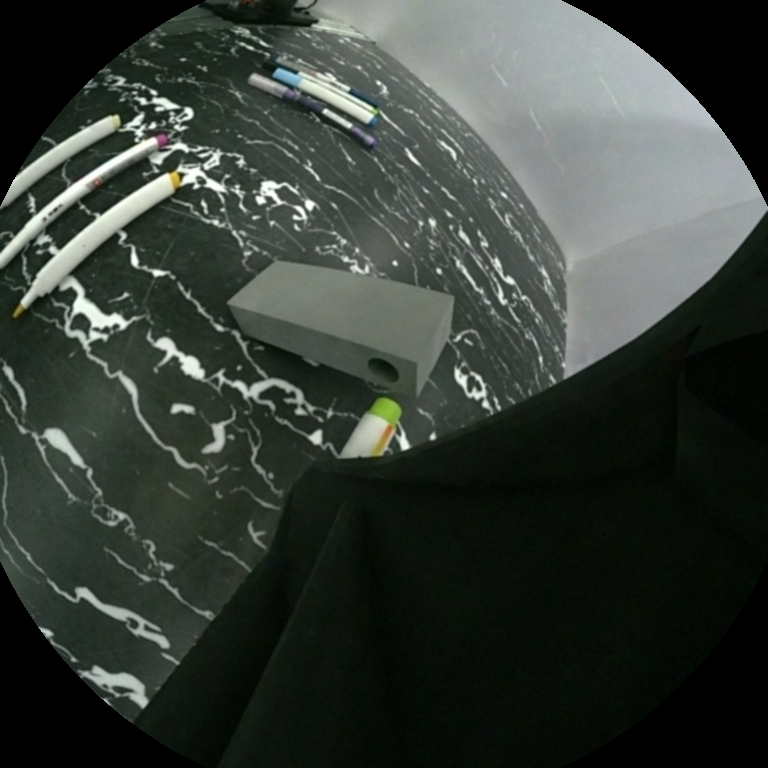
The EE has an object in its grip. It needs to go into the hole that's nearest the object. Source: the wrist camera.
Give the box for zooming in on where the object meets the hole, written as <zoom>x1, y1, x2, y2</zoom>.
<zoom>310, 320, 450, 460</zoom>
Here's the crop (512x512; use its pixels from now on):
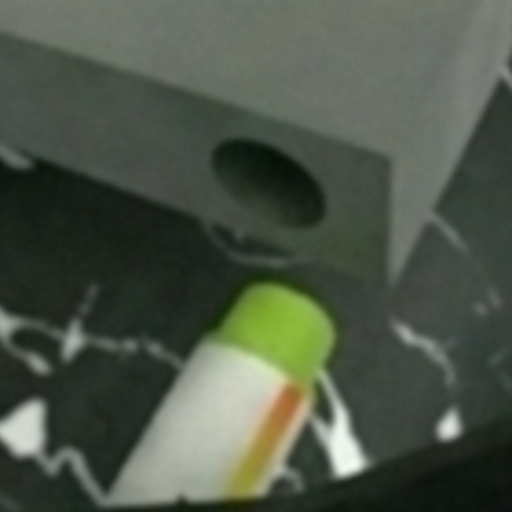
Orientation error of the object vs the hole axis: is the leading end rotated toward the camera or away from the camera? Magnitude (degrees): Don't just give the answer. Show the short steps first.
Leading end at [290, 314]
10 mm back along its center line: [237, 407]
If it were straight, that would be at [236, 407]
The difference has a component of 0.3 px toward the camera
At about 4.29 px/mm, that's 0.3 / 4.29 = 0.1 mm
Its rear end leans asin(0.1 / 10) = 1° that way, so its leading end points away from the camera
So: away, 1°
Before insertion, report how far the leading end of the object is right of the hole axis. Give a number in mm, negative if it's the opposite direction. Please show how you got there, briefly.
Leading end at [290, 314], hole at [268, 185]
Gap along the axis ≈ 9.5 mm
Pushed straight in, it lands at [336, 234]
Its miss has a component of 83.6 px right
Scale that way ≈ 10.99 px/mm
Offset = 83.6 / 10.99 = 7.6 mm
So: +7.6
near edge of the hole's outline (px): [285, 152]
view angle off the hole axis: 58°
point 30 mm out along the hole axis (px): [94, 460]
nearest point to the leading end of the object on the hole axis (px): [218, 263]
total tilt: 1°
